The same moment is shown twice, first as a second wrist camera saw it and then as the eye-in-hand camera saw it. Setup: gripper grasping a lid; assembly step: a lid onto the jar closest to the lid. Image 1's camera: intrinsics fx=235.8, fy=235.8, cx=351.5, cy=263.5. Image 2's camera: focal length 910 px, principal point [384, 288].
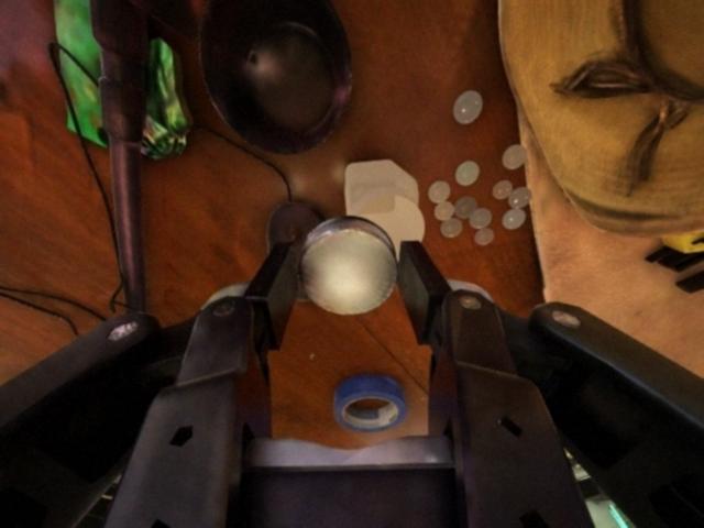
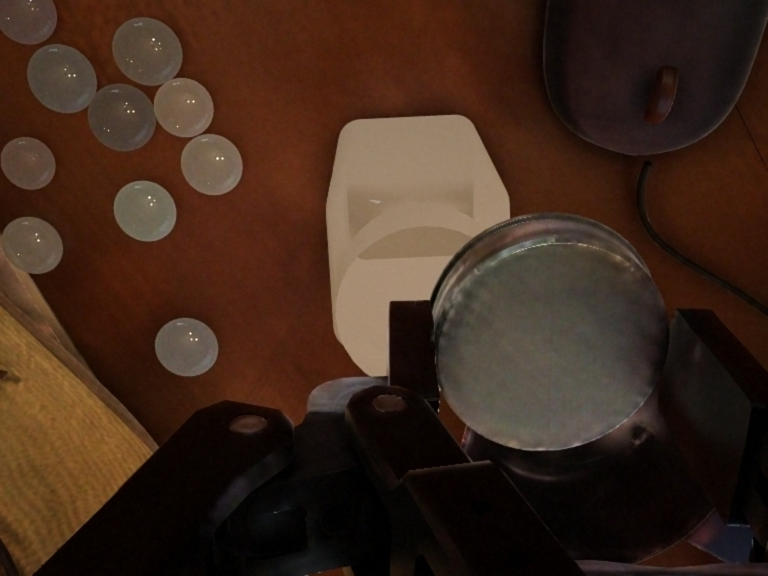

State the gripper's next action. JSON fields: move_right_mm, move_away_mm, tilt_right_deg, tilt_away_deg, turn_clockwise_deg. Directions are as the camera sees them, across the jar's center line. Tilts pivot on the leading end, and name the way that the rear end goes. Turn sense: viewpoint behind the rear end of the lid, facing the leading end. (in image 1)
{"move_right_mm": 21.2, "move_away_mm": -3.0, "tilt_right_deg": 0, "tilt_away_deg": 1, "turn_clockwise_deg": 0}
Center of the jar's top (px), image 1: [388, 232]
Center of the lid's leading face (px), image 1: [348, 262]
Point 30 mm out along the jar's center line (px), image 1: [398, 260]
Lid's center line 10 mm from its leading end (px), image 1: [348, 273]
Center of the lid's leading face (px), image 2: [540, 323]
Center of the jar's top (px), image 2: [425, 312]
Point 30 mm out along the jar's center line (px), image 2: [434, 381]
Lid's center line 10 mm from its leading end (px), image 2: [550, 347]
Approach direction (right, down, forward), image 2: [-0.02, -0.39, 0.92]
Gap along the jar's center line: 18.6 mm
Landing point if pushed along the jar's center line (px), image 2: [524, 285]
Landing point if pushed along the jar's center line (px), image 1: [348, 245]
